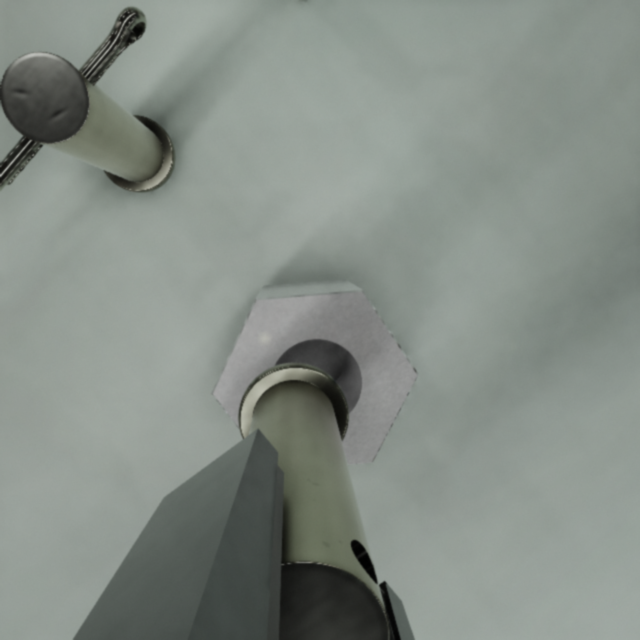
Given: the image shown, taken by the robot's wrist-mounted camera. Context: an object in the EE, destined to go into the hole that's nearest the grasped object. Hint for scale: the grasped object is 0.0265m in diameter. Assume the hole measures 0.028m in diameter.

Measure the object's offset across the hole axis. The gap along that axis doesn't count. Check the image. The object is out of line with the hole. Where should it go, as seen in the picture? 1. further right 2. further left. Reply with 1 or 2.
1
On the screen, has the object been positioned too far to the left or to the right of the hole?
It has been positioned too far to the left.
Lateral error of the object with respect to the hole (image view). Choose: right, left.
Left
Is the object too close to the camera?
Yes.
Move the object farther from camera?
Yes
